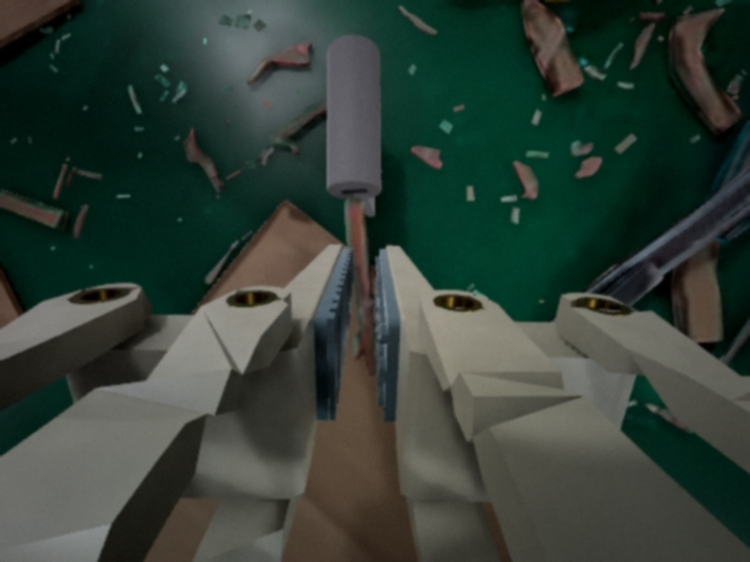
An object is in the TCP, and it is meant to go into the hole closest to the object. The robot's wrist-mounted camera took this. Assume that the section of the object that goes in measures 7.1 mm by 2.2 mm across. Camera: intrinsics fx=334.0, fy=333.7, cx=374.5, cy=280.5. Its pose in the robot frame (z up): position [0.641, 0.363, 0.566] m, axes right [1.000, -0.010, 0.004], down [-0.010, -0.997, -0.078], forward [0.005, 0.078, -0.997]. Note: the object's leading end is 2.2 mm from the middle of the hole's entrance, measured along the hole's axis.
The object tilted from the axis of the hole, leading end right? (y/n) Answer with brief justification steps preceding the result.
Leading end at (353, 196)
50 mm back along its center line: (369, 350)
If it were straight, that would be at (353, 351)
The difference has a component of 15.4 px right
At about 3.17 px/mm, that's 15.4 / 3.17 = 4.9 mm
Its back end leans asin(4.9 / 50) = 6° that way, so its leading end points left
So: No
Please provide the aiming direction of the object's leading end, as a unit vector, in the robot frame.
[-0.10, 1.00, 0.02]
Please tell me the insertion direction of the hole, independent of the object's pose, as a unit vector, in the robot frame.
[0.00, 1.00, 0.00]
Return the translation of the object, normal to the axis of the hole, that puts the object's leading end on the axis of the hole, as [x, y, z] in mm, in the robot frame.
[0.4, 0.0, -1.7]
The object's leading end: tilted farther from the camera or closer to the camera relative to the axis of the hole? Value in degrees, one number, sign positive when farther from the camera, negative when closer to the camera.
-1
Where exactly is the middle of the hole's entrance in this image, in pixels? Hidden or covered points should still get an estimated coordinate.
(354, 191)
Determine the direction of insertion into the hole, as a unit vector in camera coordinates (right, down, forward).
[-0.01, -1.00, 0.08]
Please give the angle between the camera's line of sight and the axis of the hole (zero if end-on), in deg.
70
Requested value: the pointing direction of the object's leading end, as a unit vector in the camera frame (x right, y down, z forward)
[-0.11, -0.99, 0.06]
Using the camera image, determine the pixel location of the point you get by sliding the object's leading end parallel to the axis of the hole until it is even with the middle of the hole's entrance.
(352, 189)
